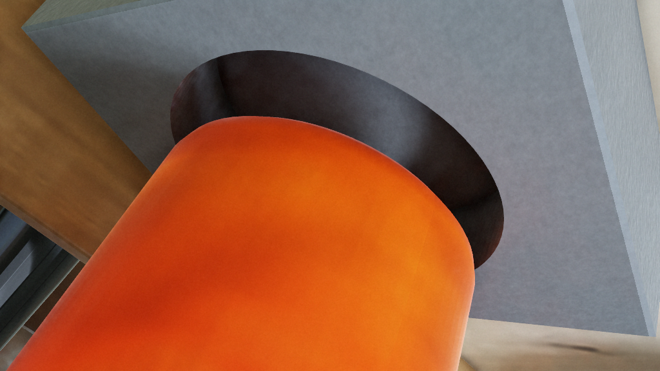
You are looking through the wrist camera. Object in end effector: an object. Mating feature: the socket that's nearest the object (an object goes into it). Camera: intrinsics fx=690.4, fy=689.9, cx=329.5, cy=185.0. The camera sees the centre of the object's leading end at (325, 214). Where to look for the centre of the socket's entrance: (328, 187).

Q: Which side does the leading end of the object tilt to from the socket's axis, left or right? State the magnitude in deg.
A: 0°

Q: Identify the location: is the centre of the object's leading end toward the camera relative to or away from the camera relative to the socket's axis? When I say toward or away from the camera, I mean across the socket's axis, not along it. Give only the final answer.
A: away

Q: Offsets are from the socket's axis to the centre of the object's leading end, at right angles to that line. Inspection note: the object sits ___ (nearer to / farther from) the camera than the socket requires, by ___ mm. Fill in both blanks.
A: Farther from, 7.4 mm

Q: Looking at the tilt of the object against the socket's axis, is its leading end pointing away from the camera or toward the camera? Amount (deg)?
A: 1° toward

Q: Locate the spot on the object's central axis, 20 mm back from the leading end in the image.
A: (286, 298)

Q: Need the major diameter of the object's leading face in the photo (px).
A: 294

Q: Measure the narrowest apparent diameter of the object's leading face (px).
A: 148

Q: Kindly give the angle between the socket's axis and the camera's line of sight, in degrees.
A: 57

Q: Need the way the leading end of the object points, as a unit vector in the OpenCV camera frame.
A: [0.36, -0.77, 0.53]

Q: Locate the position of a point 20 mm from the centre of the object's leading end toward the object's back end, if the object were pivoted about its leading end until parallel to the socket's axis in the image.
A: (287, 298)

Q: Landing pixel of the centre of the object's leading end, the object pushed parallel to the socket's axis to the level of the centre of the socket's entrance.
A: (328, 207)
